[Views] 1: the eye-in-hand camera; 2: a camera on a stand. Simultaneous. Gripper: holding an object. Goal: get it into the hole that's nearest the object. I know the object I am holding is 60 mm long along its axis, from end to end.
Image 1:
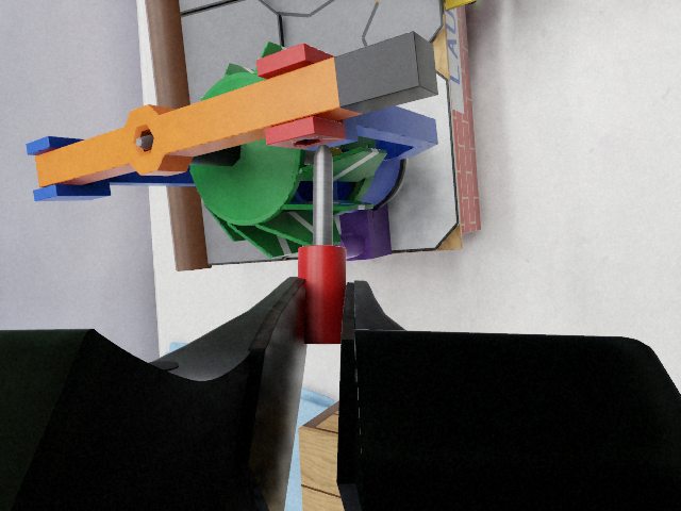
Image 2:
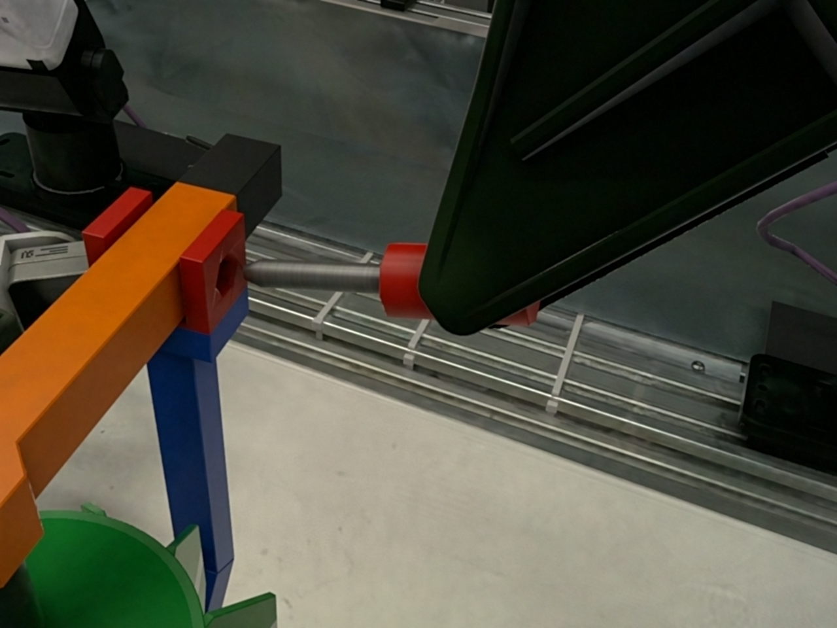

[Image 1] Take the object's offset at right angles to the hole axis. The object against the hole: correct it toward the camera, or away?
away

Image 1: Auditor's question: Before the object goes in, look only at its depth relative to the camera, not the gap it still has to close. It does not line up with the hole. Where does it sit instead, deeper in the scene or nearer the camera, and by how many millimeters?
Nearer the camera, 1 mm

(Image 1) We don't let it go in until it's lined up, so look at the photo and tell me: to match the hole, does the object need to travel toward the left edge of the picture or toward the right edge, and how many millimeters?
Toward the left edge, 5 mm

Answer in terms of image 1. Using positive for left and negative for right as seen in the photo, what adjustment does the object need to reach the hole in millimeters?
+5 mm

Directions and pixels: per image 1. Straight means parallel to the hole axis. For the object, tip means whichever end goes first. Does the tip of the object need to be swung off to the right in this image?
No.

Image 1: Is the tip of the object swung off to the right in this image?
Yes.

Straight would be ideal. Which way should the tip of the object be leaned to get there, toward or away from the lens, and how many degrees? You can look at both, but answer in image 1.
Toward the lens, 11°

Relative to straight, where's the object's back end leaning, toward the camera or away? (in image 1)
It's leaning toward the camera.

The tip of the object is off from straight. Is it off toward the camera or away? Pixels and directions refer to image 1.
away
